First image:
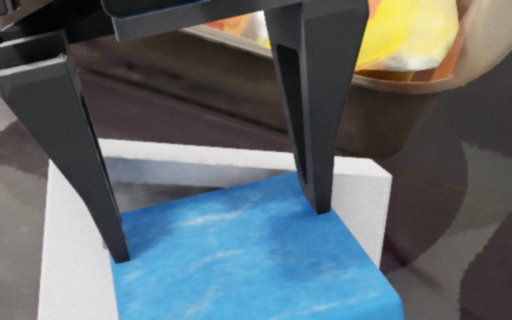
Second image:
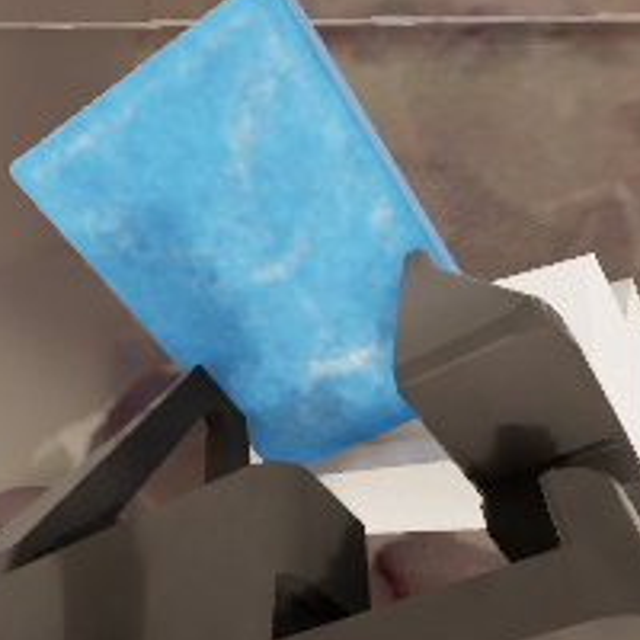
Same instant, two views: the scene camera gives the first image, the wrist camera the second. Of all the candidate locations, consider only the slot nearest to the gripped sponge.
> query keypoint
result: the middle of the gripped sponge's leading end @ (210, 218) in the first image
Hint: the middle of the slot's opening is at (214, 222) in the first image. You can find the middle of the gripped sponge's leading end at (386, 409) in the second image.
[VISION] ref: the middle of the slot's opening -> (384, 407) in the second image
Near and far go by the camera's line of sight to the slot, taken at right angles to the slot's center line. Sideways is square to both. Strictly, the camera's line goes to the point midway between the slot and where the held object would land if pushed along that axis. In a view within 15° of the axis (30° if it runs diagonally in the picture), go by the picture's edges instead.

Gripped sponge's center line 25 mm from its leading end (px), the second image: (339, 346)
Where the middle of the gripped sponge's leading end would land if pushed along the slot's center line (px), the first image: (210, 217)
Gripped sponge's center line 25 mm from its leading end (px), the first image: (221, 244)
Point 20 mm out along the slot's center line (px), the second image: (347, 361)
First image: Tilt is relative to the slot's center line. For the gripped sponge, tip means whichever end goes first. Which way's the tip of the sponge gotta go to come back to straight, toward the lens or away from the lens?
Away
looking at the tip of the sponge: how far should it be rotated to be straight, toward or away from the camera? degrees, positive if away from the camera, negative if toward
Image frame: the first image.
+5°
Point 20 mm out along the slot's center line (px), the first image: (222, 238)
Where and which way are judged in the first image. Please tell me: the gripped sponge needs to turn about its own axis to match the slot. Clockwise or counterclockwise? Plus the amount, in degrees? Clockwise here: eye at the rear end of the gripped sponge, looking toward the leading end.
18 degrees clockwise
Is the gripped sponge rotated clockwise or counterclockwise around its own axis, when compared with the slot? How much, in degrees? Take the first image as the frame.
18 degrees counterclockwise
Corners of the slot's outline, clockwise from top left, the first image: (107, 179), (324, 194), (315, 262), (101, 250)
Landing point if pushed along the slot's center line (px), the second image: (388, 411)
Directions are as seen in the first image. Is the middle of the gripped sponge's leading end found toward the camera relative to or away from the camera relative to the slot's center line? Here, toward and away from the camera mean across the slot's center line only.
Toward
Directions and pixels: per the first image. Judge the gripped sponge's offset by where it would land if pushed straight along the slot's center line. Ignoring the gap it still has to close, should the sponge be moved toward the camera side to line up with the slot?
No
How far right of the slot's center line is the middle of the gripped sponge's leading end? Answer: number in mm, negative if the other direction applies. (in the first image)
-0.6
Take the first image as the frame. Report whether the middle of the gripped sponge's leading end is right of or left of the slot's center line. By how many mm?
0.6 mm left
